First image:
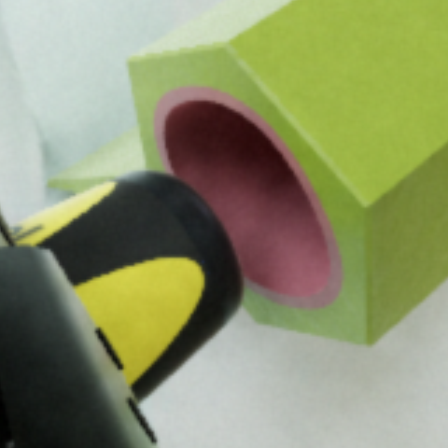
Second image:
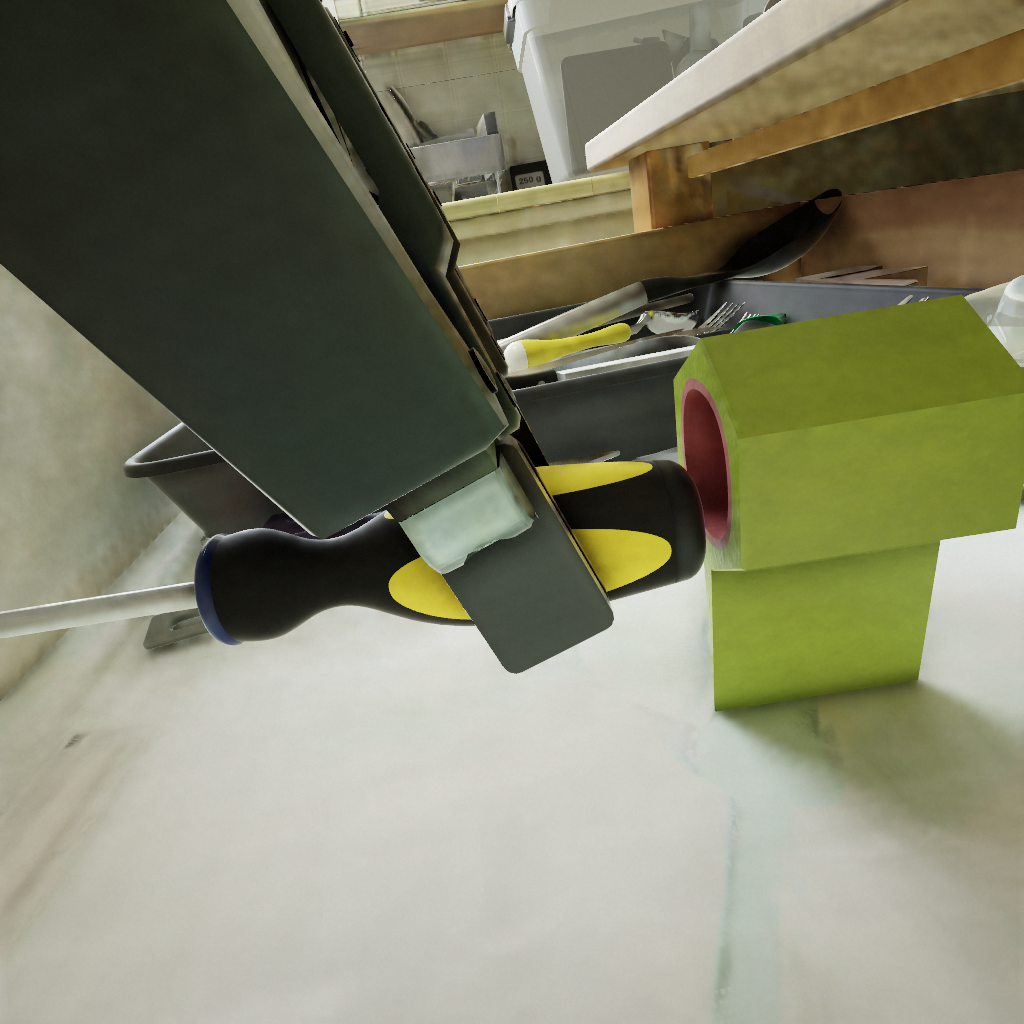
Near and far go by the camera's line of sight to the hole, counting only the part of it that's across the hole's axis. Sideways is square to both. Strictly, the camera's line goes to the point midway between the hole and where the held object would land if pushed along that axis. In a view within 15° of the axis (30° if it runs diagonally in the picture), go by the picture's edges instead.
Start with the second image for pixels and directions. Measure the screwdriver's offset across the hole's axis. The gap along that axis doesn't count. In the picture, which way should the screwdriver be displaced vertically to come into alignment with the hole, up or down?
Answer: Up
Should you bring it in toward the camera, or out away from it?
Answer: In toward the camera
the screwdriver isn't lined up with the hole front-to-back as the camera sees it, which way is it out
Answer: back, away from the camera
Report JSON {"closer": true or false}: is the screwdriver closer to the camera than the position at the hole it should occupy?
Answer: {"closer": false}
